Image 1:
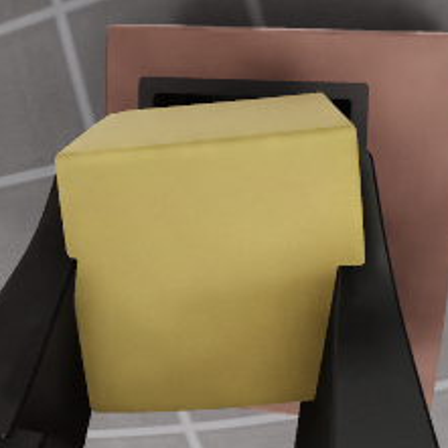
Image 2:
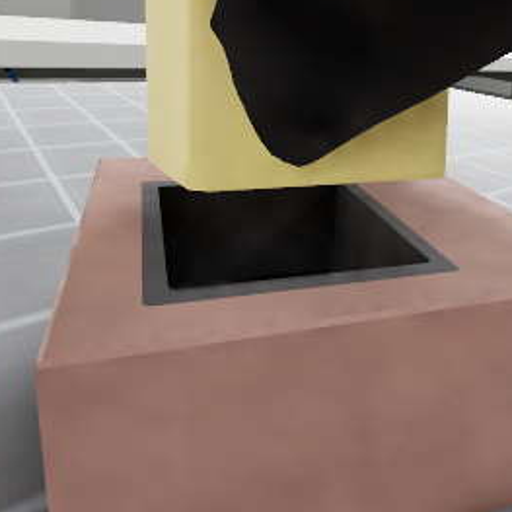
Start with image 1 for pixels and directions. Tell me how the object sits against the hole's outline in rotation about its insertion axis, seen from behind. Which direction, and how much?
Counterclockwise, 6 degrees
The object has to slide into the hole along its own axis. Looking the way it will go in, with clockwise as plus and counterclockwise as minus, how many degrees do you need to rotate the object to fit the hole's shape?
+6°
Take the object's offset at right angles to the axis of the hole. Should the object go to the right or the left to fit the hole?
It should go to the right.
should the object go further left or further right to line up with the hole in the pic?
further right
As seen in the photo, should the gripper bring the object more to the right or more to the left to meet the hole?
It should bring it more to the right.
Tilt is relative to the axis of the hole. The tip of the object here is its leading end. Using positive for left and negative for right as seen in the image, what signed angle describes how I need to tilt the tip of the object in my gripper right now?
-12°
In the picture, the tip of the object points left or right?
left
